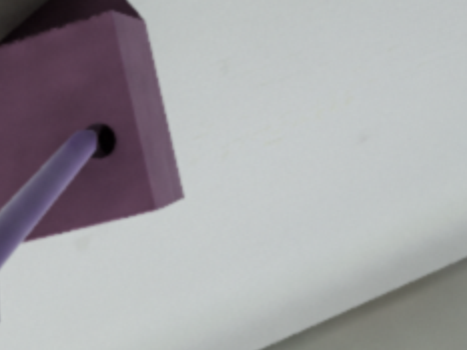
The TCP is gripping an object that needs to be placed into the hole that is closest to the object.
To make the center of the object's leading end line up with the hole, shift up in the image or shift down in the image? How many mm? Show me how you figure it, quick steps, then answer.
Leading end at (91, 133), hole at (98, 140)
Gap along the axis ≈ 3.3 mm
Pushed straight in, it lands at (95, 133)
Its miss has a component of 7.8 px up in the image
Scale that way ≈ 4.38 px/mm
Offset = 7.8 / 4.38 = 1.8 mm
Answer: 1.8 mm down
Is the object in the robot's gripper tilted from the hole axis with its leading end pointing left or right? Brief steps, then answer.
Leading end at (91, 133)
50 mm back along its center line: (50, 180)
If it were straight, that would be at (26, 140)
The difference has a component of 23.4 px right
At about 5.03 px/mm, that's 23.4 / 5.03 = 4.7 mm
Its rear end leans asin(4.7 / 50) = 5° that way, so its leading end points left
Answer: Left
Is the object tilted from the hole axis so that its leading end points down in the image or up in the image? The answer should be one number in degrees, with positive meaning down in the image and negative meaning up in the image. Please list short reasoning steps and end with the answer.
Leading end at (91, 133)
50 mm back along its center line: (50, 180)
If it were straight, that would be at (26, 140)
The difference has a component of 40.3 px down in the image
At about 5.36 px/mm, that's 40.3 / 5.36 = 7.5 mm
Its rear end leans asin(7.5 / 50) = 9° that way, so its leading end points up in the image
Answer: -9
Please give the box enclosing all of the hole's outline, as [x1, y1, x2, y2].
[81, 122, 115, 158]
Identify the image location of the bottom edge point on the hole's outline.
(98, 158)
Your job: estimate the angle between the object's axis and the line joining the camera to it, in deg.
13
